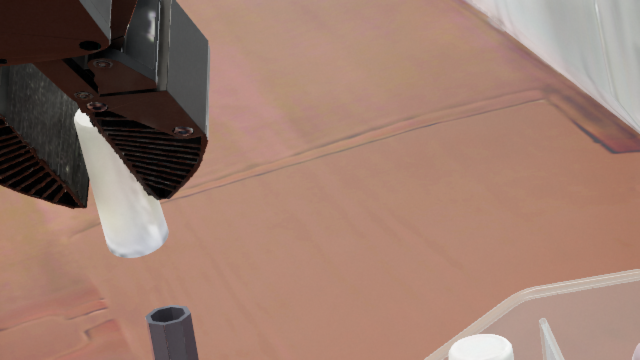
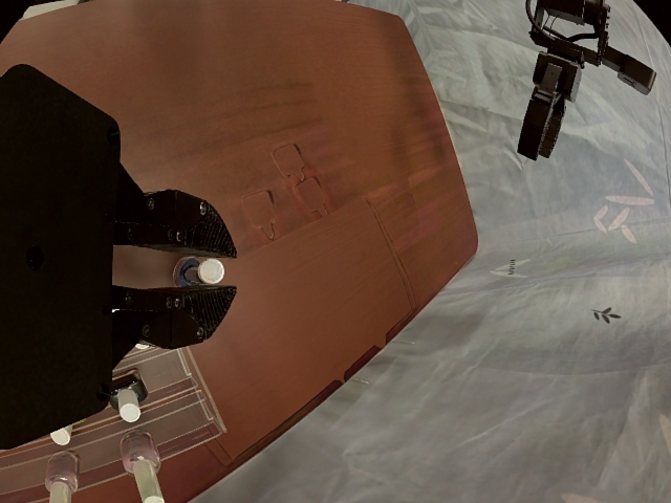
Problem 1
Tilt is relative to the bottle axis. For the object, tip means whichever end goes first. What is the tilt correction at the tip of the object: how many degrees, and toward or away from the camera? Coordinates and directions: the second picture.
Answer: 15° toward the camera
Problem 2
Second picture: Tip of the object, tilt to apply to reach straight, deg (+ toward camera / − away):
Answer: 15°
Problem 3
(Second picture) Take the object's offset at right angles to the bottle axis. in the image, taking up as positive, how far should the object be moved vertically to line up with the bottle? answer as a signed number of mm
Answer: -3.8 mm
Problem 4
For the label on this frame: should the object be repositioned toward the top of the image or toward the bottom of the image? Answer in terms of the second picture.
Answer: Bottom
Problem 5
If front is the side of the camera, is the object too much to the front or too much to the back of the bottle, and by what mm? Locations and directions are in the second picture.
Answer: Too much to the front, 2.6 mm.
